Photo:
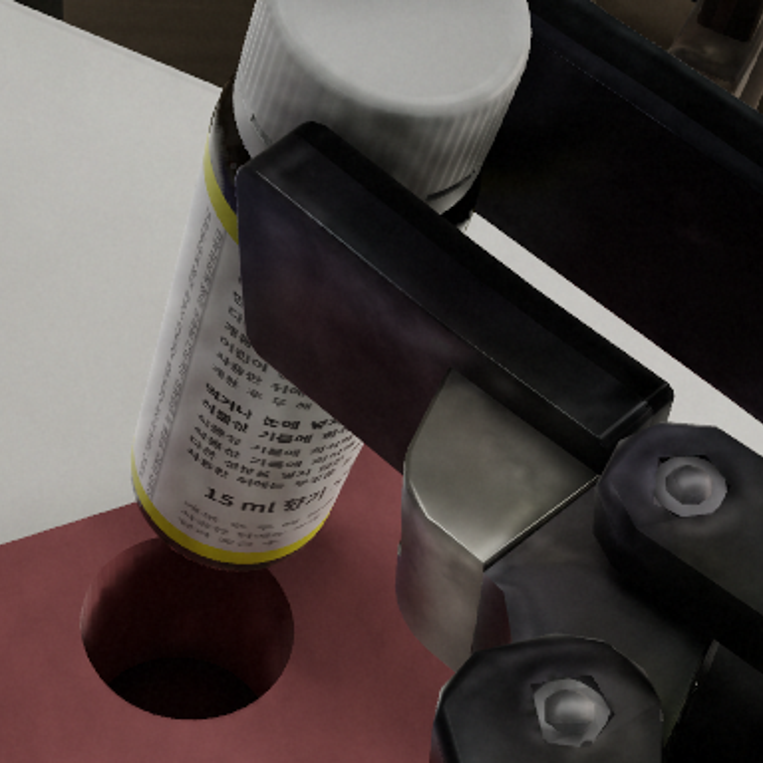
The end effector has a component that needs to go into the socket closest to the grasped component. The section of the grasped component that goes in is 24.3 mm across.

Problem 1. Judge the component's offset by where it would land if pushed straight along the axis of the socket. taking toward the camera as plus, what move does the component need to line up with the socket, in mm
+12.0 mm

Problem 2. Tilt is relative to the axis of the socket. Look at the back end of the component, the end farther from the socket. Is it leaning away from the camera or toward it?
Toward it

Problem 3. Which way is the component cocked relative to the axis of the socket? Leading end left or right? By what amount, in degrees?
left, 7°

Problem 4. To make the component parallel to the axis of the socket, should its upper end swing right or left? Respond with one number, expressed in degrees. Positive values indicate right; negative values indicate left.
-7

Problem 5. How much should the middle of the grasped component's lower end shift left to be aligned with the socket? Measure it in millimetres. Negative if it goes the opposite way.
+3.4

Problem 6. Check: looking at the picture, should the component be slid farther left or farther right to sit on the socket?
Farther left

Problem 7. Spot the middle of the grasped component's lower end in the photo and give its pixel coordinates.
(229, 483)

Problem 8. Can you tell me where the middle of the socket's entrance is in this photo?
(187, 624)

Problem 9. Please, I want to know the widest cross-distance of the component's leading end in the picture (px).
203 px

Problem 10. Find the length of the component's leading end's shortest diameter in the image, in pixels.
176 px

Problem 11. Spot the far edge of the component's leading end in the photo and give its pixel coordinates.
(238, 395)

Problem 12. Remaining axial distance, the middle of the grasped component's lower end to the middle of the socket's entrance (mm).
12.6 mm

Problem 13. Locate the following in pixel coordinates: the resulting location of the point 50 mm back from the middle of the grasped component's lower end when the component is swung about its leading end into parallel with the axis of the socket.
(261, 163)

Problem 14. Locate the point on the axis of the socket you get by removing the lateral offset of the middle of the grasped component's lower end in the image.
(192, 567)

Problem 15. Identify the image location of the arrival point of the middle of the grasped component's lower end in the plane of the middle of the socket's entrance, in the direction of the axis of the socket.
(223, 543)

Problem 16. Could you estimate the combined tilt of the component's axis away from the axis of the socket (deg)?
10°
